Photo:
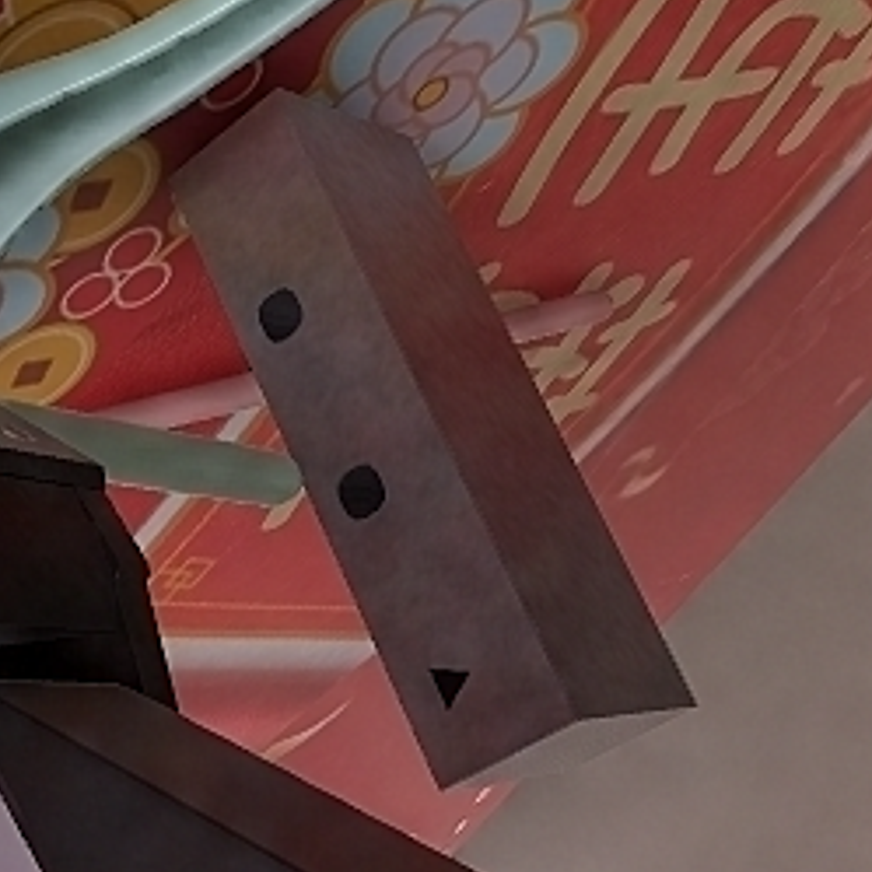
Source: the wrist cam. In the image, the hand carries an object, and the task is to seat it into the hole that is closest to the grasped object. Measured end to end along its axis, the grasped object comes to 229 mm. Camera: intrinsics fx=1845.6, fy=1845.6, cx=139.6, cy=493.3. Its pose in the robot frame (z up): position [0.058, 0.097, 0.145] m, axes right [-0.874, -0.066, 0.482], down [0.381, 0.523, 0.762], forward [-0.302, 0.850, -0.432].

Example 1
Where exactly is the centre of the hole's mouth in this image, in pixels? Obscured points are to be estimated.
(361, 492)

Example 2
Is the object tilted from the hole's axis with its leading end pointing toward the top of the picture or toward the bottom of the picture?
down

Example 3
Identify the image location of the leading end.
(287, 481)

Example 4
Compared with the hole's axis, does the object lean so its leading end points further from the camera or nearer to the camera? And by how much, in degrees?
further, 1°

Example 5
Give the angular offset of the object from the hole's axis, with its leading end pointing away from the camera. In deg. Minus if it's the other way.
1

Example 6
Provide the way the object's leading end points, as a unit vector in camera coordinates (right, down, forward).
[0.61, 0.09, 0.79]

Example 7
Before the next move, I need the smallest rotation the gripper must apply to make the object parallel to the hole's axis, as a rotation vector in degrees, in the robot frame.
[-1, -1, 3]

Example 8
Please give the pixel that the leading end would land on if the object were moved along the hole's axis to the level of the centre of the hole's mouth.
(380, 489)

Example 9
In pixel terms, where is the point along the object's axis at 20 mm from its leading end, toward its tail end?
(188, 464)

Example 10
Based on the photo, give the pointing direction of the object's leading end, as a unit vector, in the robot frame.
[-0.74, 0.68, 0.02]

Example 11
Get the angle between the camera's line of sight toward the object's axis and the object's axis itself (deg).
33°

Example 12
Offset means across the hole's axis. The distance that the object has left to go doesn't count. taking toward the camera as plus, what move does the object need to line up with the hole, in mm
-2.8 mm

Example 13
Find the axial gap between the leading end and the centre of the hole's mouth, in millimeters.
21.1 mm

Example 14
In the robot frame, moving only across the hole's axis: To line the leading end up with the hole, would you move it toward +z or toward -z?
-z

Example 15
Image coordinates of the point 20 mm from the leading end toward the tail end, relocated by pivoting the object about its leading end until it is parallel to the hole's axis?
(184, 473)
